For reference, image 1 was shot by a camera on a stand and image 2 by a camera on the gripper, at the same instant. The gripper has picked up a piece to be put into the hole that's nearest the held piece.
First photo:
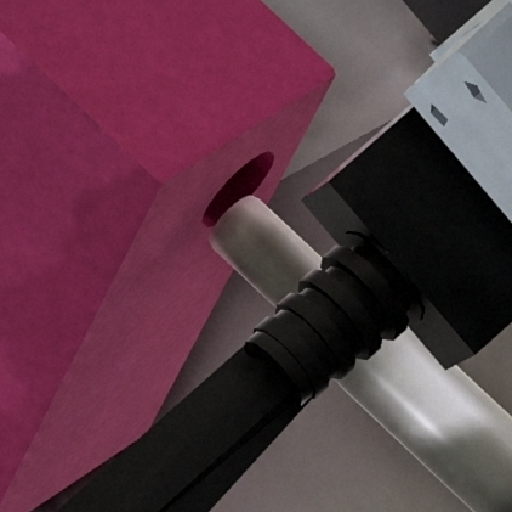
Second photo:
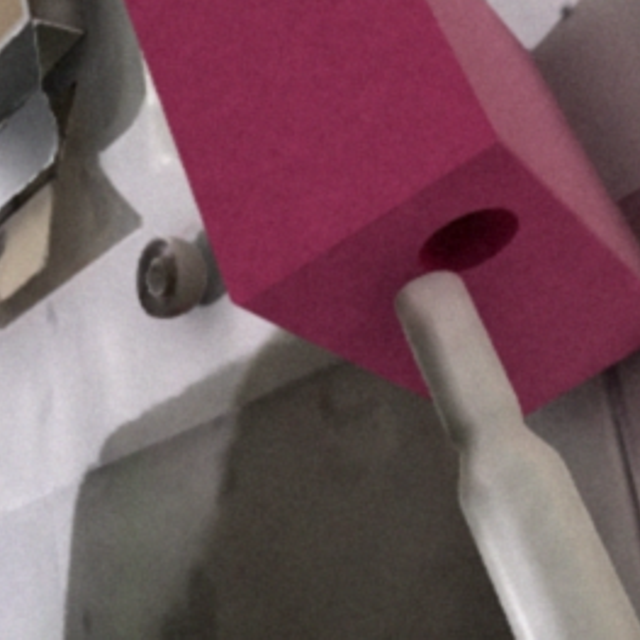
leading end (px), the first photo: (229, 217)
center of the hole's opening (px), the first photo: (238, 189)
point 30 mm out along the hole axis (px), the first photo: (468, 407)
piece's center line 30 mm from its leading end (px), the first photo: (462, 435)
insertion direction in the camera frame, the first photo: [-0.70, -0.67, 0.25]
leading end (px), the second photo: (425, 289)
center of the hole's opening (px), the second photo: (468, 242)
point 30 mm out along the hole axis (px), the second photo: (627, 568)
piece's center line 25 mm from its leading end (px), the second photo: (548, 565)
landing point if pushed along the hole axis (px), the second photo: (415, 265)
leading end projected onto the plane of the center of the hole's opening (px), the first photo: (210, 200)

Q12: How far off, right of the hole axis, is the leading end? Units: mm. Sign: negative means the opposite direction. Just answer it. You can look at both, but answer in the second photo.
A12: -5

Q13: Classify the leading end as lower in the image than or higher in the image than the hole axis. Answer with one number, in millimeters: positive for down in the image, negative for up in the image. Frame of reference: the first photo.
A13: 2

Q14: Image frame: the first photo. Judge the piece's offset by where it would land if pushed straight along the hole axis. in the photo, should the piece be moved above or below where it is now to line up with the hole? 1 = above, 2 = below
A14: 1
